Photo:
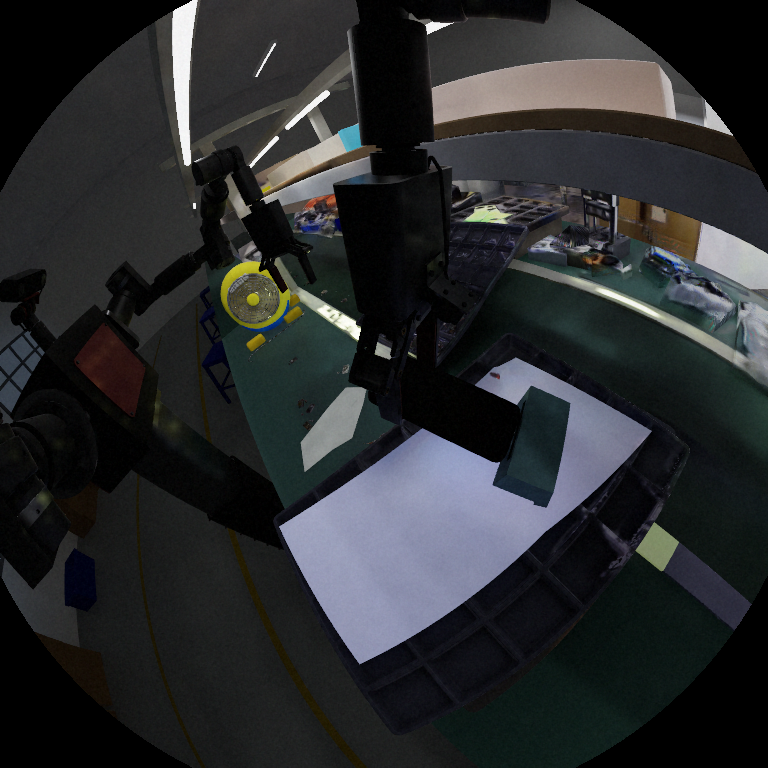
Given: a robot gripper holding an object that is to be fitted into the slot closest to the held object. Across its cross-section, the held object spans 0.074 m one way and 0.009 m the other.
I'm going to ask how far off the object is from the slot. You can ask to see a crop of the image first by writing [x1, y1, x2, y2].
[370, 350, 580, 560]
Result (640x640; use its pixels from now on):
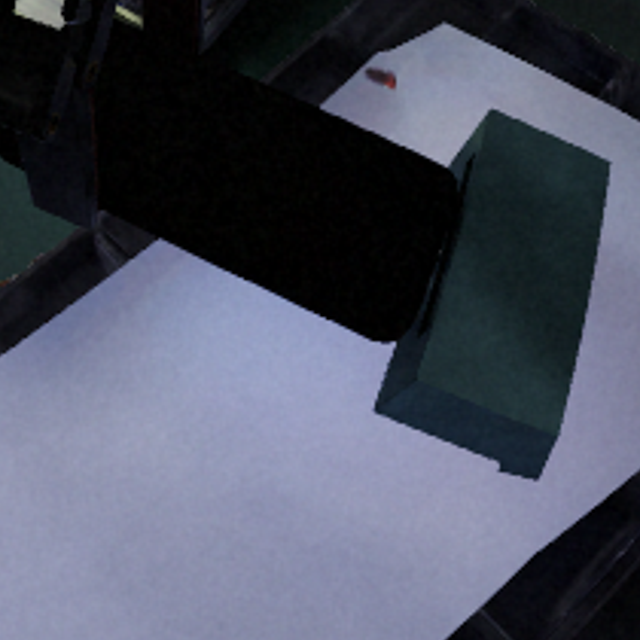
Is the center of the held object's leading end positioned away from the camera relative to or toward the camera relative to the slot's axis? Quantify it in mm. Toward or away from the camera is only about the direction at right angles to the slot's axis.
Unclear from this view: somewhere between 20.0 mm toward and 1.0 mm away. A closer look or another angle would help.
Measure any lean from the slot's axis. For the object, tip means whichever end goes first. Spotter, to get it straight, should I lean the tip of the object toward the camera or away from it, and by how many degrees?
Away from the camera, 4°
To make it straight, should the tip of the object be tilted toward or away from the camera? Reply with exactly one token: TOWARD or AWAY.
AWAY
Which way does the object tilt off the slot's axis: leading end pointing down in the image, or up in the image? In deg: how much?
down, 2°
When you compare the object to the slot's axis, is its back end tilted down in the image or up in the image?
up
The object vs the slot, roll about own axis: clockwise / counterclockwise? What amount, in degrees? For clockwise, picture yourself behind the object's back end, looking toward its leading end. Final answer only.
counterclockwise, 7°
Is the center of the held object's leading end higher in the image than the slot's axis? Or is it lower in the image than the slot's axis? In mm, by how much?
lower, 7.2 mm
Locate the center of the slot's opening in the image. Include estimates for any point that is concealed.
(449, 241)
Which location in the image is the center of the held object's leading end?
(436, 258)
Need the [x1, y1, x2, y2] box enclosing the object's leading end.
[404, 183, 463, 341]
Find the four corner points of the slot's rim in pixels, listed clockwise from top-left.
(476, 150), (426, 330), (416, 340), (466, 162)
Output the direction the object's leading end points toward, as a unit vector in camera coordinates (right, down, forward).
[0.86, 0.40, -0.32]
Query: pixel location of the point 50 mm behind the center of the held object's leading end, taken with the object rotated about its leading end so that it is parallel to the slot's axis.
(303, 202)
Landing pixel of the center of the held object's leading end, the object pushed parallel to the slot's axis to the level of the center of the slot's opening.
(447, 263)
